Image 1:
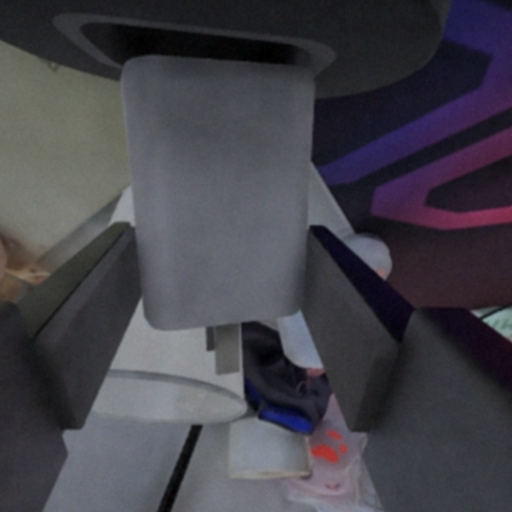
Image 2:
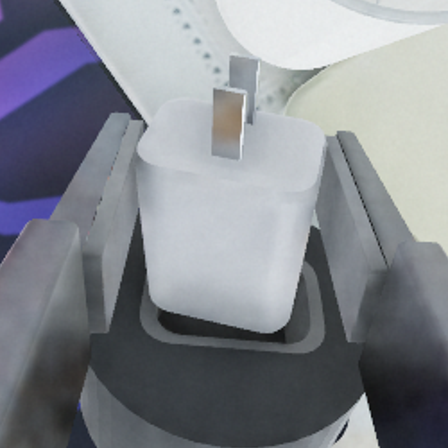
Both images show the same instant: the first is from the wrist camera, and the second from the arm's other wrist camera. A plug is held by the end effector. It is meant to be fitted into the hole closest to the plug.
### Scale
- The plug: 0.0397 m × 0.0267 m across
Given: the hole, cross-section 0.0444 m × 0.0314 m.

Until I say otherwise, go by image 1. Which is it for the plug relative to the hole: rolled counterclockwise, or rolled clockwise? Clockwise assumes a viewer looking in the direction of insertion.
Clockwise
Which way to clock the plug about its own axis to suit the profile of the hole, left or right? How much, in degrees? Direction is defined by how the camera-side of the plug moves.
Left, 13 deg
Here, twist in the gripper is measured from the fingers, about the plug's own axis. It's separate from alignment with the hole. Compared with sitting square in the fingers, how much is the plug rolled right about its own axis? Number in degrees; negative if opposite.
14
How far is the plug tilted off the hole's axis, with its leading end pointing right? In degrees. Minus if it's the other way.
-6
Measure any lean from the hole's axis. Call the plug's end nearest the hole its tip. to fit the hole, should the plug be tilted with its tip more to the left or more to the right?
right
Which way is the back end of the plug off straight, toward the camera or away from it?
Toward the camera, by 5°.
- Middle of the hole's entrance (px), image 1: [200, 59]
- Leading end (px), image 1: [215, 77]
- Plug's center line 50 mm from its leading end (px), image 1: [220, 292]
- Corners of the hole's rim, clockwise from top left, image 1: [62, 17], [323, 47], [287, 86], [119, 68]
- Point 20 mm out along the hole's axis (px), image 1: [195, 157]
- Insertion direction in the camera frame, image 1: [0.09, -0.93, -0.35]
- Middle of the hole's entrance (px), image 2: [235, 293]
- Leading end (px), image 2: [225, 287]
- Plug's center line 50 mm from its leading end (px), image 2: [233, 152]
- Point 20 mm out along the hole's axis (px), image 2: [246, 246]
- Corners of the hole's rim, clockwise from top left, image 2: [164, 247], [303, 262], [314, 346], [151, 332]
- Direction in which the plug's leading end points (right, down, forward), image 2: [-0.08, 0.70, 0.71]
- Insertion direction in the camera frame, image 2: [-0.19, 0.75, 0.64]
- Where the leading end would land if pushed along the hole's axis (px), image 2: [223, 294]
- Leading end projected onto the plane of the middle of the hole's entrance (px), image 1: [216, 60]
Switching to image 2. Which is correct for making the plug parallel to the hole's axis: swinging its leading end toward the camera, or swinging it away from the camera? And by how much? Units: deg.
Toward, 6 deg
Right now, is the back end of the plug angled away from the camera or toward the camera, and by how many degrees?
Toward the camera, 6 degrees
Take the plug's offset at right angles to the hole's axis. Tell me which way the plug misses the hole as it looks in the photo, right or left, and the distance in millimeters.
Left, 3.2 millimeters
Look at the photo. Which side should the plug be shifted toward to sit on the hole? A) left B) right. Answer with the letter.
B
